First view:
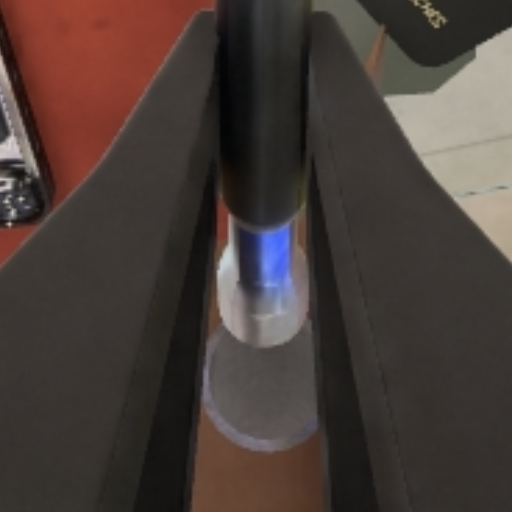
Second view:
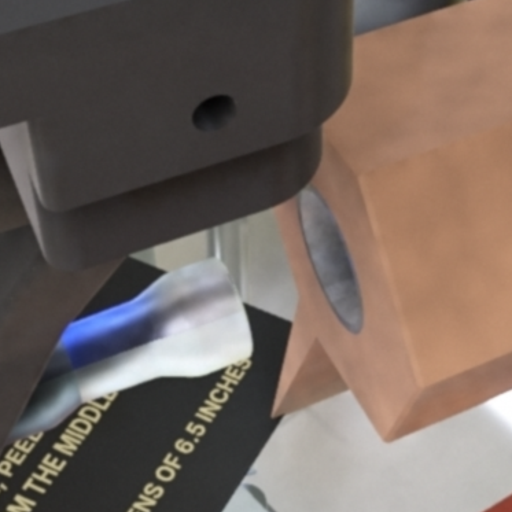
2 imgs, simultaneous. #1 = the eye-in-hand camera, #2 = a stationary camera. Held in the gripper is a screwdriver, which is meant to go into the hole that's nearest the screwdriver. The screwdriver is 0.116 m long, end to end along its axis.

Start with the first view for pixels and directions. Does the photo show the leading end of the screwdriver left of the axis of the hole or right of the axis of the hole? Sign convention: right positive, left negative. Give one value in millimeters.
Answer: -0.5
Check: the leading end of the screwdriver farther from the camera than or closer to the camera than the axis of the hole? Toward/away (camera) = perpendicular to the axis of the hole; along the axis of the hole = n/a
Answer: Farther
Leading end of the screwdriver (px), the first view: (263, 302)
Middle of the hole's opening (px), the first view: (267, 372)
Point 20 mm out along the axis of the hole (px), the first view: (267, 278)
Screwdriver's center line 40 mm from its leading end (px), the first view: (263, 85)
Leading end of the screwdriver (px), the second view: (233, 306)
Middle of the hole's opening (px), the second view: (328, 256)
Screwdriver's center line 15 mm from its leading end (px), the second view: (109, 351)
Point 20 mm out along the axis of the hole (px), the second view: (168, 316)
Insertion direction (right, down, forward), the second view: [0.89, -0.29, 0.34]
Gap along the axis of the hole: 12.4 mm
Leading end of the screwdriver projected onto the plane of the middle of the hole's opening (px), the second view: (331, 269)
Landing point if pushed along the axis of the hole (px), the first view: (263, 358)
